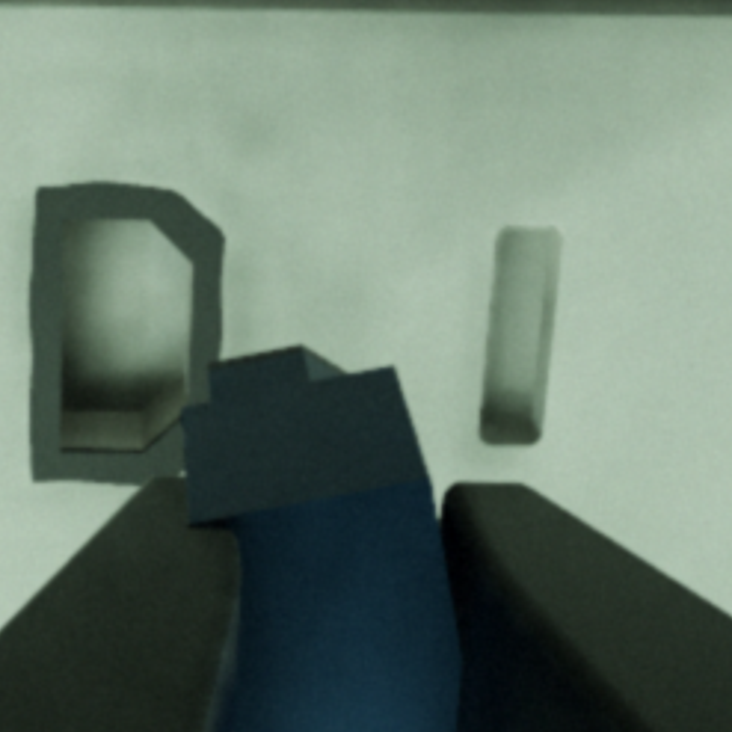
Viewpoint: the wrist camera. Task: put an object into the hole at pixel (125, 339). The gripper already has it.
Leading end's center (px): (307, 483)
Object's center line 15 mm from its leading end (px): (328, 597)
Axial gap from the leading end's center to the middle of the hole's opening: 31.7 mm
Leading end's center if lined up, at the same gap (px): (133, 514)
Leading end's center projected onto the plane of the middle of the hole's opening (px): (266, 313)

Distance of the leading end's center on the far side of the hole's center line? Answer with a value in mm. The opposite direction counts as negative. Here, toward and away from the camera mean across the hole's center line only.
-0.4

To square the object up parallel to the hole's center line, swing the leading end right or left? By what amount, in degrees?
Left, 1°

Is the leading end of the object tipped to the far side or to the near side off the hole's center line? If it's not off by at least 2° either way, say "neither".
neither

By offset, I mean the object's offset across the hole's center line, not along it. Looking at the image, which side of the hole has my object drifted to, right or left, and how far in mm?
Right, 10.5 mm
